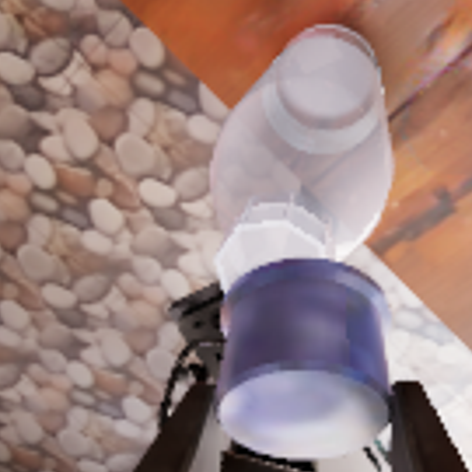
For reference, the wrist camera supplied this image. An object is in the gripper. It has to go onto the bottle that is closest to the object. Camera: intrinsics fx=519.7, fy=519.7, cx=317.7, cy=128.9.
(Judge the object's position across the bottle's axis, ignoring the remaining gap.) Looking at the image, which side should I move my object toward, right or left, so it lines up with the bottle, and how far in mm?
Left, 9 mm
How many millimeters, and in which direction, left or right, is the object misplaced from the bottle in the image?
9 mm, right
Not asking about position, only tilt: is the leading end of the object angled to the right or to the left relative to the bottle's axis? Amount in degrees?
left, 7.3 degrees
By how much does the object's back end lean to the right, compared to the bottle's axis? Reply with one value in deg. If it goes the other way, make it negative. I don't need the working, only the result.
7.3
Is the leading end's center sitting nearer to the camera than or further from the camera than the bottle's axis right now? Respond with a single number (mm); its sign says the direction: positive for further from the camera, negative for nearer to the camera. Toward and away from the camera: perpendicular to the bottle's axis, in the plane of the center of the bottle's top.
-3
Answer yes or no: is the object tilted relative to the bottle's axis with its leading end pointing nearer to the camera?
yes
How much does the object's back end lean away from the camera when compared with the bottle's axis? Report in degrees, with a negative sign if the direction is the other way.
14.8
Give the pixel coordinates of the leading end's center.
(306, 315)
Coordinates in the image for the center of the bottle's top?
(273, 272)
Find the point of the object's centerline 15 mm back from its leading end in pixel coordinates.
(304, 389)
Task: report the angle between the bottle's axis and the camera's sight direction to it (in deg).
34.5 degrees
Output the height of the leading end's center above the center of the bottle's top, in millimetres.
16 mm
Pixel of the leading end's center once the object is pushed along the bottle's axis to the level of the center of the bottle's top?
(313, 268)
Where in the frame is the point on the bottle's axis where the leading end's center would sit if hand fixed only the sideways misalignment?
(260, 318)
